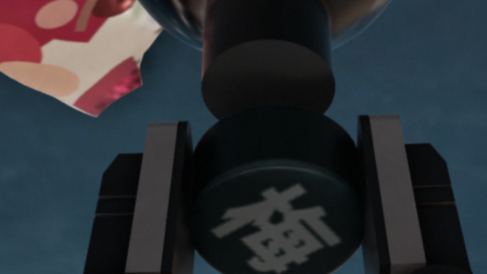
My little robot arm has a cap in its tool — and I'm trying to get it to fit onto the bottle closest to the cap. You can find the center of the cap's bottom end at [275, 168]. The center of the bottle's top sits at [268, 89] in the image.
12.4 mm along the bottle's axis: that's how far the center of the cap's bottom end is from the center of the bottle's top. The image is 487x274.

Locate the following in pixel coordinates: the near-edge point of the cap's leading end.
[274, 103]
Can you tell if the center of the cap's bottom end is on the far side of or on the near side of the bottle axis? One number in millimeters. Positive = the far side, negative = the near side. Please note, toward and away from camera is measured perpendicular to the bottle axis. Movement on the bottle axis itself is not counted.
7
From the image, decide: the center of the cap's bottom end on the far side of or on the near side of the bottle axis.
far side
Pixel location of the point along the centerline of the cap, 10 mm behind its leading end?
[276, 208]
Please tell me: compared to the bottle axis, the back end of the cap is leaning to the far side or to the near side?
near side
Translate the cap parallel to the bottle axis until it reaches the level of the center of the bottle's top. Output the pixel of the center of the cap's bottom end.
[274, 118]
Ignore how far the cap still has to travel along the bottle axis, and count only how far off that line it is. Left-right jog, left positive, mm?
1 mm
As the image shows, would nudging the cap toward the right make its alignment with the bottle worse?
Yes
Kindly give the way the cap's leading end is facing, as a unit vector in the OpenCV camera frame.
[-0.03, -0.62, 0.78]
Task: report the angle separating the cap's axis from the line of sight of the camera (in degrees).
42
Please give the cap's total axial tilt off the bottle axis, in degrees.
6
